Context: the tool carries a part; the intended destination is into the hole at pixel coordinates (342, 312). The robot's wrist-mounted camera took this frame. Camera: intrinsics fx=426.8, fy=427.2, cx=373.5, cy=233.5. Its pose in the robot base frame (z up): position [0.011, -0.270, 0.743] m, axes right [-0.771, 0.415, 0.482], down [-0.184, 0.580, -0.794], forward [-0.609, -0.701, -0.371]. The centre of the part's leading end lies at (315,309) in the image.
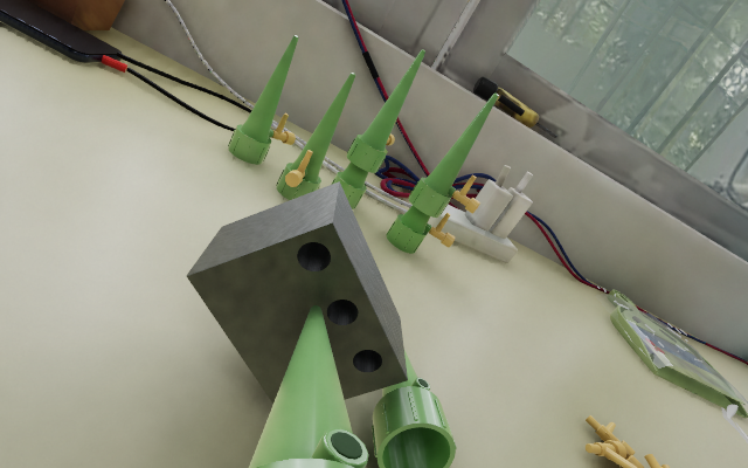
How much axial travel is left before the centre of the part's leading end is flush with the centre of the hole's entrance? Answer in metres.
0.0023 m
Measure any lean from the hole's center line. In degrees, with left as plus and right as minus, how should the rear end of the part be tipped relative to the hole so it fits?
+3°
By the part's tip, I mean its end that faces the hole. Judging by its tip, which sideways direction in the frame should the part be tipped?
Right
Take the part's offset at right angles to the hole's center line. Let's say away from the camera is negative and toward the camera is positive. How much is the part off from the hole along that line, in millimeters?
+1.5 mm
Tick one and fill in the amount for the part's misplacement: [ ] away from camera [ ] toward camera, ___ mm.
Toward camera, 1.5 mm
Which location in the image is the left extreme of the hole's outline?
(326,310)
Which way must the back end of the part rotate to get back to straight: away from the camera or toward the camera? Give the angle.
Away from the camera, 14°
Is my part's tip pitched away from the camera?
Yes.
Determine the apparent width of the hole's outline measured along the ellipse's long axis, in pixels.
31 px
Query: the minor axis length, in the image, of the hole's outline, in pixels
26 px
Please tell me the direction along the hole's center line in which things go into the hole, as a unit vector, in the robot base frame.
[-0.45, -0.89, 0.00]
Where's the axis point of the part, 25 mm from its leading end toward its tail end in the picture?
(313,346)
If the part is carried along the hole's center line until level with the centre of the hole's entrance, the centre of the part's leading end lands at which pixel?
(316,305)
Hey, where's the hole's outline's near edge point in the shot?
(344,299)
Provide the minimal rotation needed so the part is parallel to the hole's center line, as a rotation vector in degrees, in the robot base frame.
[-12, 6, 2]
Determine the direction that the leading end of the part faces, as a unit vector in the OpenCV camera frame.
[-0.10, -0.22, 0.97]
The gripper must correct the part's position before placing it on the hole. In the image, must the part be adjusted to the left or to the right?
To the right
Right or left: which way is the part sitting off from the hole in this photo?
left
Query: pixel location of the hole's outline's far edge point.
(340,325)
